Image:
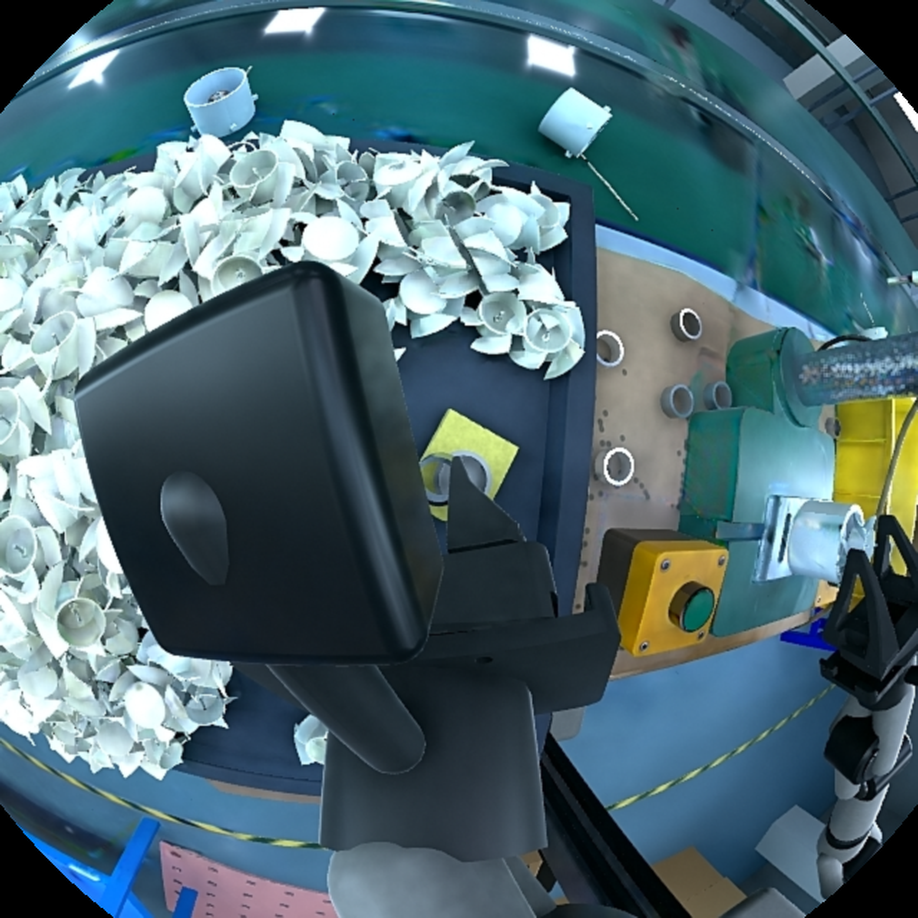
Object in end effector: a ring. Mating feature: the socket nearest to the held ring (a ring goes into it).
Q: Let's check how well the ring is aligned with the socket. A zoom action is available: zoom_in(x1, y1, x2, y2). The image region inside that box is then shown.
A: zoom_in(380, 410, 550, 580)
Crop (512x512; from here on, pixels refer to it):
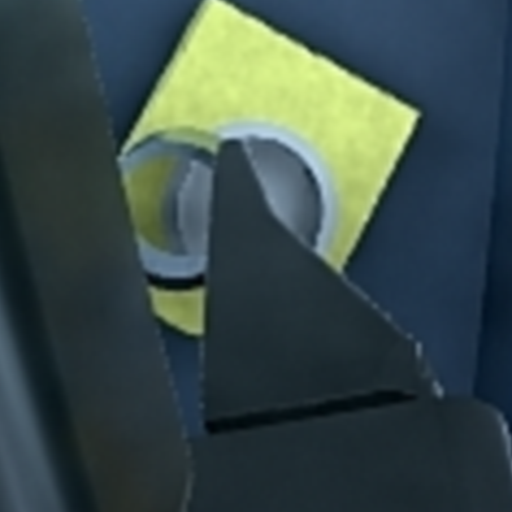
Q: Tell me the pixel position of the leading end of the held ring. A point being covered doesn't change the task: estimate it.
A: [184, 199]
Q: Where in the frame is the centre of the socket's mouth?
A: [251, 211]
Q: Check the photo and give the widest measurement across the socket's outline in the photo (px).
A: 150 px
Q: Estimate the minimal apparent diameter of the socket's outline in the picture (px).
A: 145 px
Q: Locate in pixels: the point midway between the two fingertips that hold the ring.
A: [165, 185]
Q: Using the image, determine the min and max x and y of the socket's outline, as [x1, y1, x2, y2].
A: [177, 137, 323, 285]
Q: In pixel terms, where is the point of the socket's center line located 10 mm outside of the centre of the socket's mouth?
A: [264, 215]
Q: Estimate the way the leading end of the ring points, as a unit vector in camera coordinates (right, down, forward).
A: [0.11, -0.20, 0.97]
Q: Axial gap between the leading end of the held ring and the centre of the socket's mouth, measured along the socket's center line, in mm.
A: Unclear from nearly end-on: roughly 0 to 18 mm. A side view would settle it.
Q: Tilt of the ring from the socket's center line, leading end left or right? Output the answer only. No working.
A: right
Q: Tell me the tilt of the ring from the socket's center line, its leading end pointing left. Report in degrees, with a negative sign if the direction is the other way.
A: -17
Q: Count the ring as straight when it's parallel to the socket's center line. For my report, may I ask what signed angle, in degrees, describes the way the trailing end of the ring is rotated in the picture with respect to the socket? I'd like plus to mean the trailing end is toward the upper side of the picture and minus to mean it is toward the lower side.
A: -11°
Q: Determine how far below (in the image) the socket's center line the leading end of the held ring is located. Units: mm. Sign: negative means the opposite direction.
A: -3
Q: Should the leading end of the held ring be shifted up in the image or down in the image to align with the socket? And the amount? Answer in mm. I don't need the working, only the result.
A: down, 3 mm
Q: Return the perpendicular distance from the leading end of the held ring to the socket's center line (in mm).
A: 13 mm
